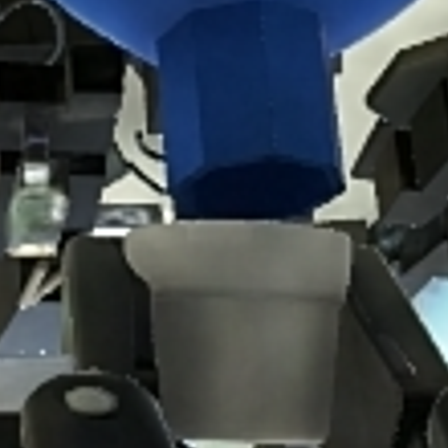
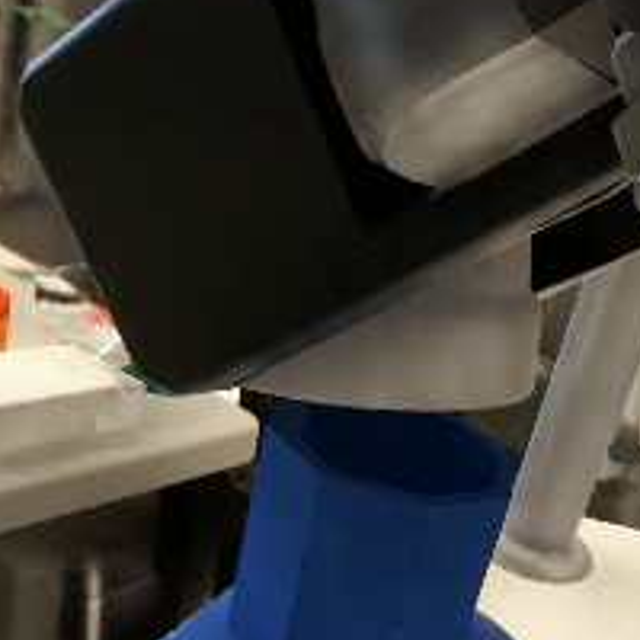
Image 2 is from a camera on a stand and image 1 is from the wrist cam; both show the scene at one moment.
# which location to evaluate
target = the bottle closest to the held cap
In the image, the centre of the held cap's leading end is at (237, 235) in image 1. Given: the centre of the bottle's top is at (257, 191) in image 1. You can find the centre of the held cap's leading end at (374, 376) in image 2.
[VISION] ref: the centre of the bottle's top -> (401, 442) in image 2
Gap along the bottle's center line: 3 mm
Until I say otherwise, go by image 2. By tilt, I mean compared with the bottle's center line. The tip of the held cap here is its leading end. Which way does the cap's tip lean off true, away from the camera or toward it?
Toward
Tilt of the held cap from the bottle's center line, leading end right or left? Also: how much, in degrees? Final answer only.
11 degrees right
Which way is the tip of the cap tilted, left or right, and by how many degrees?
Right, 11 degrees
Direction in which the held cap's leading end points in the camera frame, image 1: [0.04, -0.99, 0.11]
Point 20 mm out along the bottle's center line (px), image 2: (468, 188)
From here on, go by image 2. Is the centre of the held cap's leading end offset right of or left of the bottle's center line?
Left
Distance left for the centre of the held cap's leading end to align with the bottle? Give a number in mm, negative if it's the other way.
-3
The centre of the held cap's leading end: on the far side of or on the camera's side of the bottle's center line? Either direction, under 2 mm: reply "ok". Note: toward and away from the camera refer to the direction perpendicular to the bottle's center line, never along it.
Far side
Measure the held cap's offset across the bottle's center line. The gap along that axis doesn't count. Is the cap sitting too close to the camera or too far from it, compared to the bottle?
Too far
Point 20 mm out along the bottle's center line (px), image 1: (271, 366)
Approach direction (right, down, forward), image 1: [-0.02, -0.94, 0.34]
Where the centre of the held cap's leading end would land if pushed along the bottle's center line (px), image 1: (235, 207)
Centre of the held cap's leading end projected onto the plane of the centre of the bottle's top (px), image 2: (365, 414)
